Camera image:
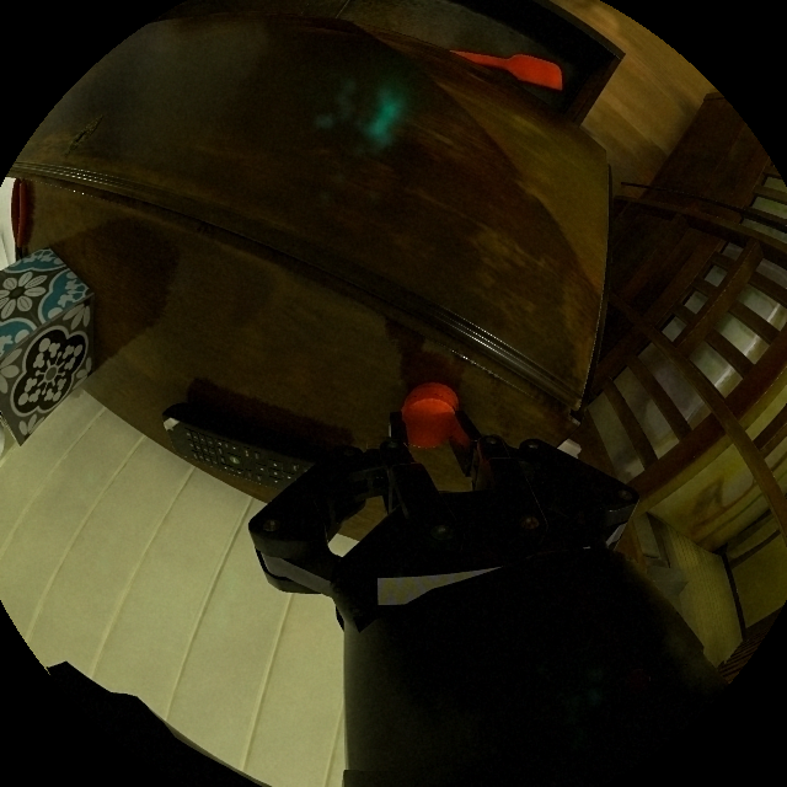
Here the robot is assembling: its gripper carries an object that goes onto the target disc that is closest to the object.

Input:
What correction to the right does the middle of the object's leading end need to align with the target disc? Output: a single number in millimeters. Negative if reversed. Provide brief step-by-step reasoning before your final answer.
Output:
Leading end at (426, 418), target disc at (429, 415)
Gap along the axis ≈ 7.4 mm
Pushed straight on, it lands at (427, 410)
Its miss has a component of 2.6 px to the left
Scale that way ≈ 1.69 px/mm
Offset = 2.6 / 1.69 = 1.5 mm
Answer: 1.5

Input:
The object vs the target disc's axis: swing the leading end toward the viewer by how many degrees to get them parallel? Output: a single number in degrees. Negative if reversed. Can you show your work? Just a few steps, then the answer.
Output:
Leading end at (426, 418)
10 mm back along its center line: (429, 427)
If it were straight, that would be at (425, 430)
The difference has a component of 2.6 px toward the viewer
At about 1.34 px/mm, that's 2.6 / 1.34 = 1.9 mm
Its tail end leans asin(1.9 / 10) = 11° that way, so its leading end points away from the viewer
Answer: 11

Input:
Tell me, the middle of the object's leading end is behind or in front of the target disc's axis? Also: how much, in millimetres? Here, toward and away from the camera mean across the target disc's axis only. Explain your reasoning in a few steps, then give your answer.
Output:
Leading end at (426, 418), target disc at (429, 415)
Gap along the axis ≈ 7.4 mm
Pushed straight on, it lands at (427, 410)
Its miss has a component of 4.9 px toward the viewer
Scale that way ≈ 1.29 px/mm
Offset = 4.9 / 1.29 = 3.8 mm
Answer: 3.8 mm in front

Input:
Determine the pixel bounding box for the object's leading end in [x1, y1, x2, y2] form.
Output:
[398, 393, 453, 441]

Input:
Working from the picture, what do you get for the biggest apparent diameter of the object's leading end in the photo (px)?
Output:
56

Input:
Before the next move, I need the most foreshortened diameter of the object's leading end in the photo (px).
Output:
47

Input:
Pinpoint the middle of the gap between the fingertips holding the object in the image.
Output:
(426, 426)

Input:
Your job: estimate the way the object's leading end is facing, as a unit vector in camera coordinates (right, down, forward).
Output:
[-0.05, -0.43, 0.90]
